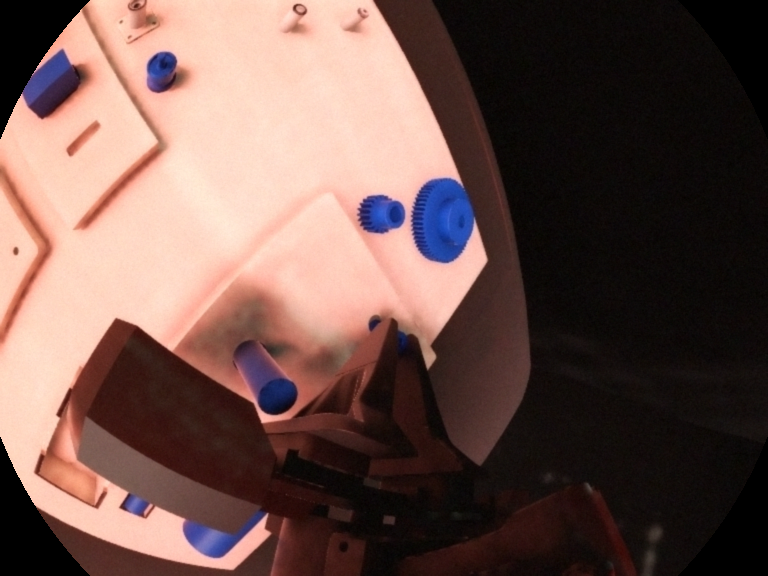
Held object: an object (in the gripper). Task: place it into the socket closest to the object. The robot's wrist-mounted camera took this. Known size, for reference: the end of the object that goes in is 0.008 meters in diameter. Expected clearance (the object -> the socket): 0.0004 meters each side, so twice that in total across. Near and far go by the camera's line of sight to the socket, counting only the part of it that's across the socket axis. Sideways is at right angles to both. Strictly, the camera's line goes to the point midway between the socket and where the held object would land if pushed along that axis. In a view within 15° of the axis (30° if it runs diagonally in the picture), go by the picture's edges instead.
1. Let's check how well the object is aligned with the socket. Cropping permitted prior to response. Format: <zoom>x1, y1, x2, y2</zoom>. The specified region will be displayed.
<zoom>330, 270, 430, 370</zoom>
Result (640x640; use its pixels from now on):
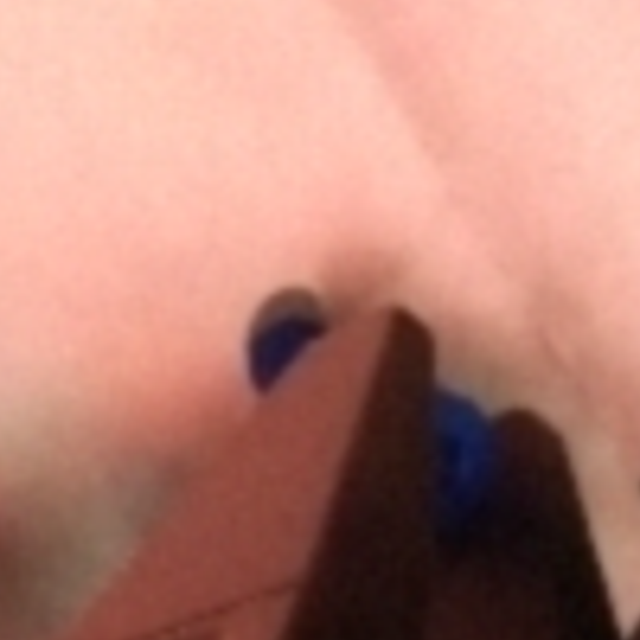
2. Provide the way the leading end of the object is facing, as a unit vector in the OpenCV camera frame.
[-0.40, -0.19, 0.90]
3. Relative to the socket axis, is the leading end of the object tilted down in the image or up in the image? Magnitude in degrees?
Up, 6°
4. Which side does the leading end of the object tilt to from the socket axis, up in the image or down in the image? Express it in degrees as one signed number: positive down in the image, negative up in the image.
-6
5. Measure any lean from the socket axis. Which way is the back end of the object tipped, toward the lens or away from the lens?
Toward the lens
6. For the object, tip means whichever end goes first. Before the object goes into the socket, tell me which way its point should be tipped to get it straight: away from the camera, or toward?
Toward
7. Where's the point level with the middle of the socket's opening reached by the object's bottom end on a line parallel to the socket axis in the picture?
(276, 351)
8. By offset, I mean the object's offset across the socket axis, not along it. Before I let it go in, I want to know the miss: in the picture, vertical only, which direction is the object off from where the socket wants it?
Down
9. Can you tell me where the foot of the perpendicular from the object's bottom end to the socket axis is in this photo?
(299, 339)
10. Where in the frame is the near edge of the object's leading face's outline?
(252, 339)
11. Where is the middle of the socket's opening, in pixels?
(286, 334)
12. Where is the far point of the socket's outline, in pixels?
(318, 349)
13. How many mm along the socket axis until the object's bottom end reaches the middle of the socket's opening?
1.8 mm
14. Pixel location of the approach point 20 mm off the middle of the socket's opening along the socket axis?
(439, 404)
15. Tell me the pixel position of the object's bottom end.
(288, 357)
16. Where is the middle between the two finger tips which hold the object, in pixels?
(415, 379)
